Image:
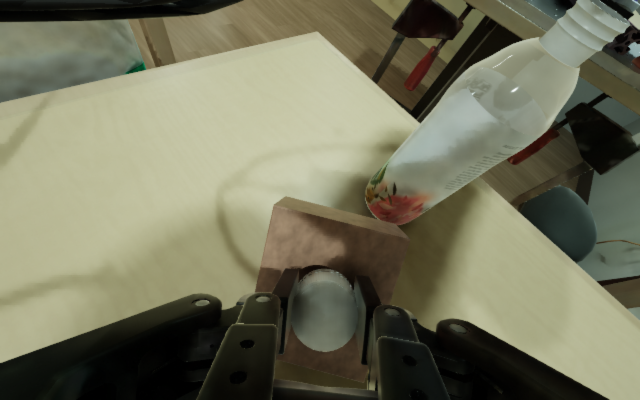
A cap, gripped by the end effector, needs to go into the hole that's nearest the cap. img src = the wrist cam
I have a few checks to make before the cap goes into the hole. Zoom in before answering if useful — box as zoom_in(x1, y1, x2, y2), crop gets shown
zoom_in(250, 220, 400, 370)
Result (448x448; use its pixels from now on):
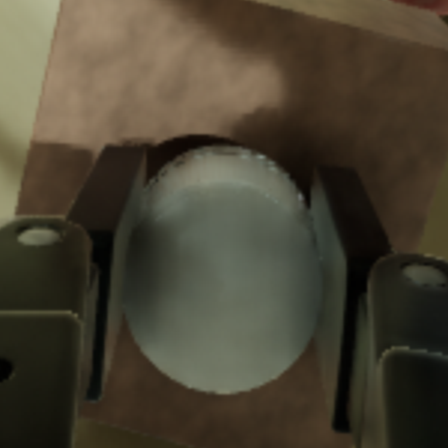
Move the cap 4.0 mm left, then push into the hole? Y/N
No. Tilt the cap's rear end 17° to the far side, pivoting on its leading end. Then make that move, and slide it straight in.
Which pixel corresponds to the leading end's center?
(222, 239)
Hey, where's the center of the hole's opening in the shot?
(201, 219)
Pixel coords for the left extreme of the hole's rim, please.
(112, 209)
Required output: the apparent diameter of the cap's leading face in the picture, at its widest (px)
193 px
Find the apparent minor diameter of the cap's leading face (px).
183 px
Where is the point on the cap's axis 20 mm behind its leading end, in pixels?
(222, 278)
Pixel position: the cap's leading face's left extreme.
(130, 229)
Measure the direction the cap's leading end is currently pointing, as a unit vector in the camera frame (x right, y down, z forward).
[0.02, 0.13, 0.99]
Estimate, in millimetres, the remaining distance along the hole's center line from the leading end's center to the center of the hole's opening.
5.6 mm
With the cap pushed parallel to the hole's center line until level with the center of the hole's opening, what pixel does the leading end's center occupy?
(223, 222)
